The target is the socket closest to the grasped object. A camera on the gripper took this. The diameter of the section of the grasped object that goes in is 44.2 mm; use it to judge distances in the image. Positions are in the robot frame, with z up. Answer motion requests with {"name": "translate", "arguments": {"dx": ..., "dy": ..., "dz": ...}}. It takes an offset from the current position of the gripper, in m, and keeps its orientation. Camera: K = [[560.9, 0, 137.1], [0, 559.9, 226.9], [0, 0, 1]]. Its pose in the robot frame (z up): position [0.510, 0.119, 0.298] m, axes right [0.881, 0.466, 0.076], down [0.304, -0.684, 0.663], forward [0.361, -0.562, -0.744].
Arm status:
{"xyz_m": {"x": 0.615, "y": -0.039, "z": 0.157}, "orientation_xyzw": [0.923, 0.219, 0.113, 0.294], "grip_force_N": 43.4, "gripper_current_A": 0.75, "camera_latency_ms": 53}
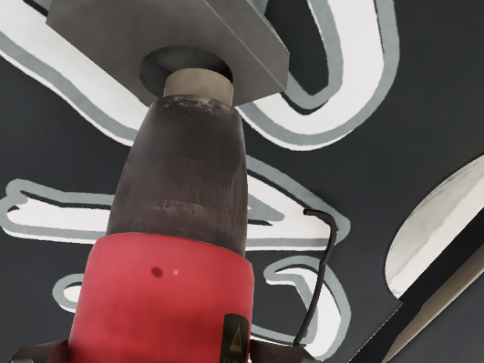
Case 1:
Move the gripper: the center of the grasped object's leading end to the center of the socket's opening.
{"name": "translate", "arguments": {"dx": -0.003, "dy": -0.005, "dz": -0.014}}

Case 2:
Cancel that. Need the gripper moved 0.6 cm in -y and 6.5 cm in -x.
{"name": "translate", "arguments": {"dx": -0.065, "dy": -0.006, "dz": 0.000}}
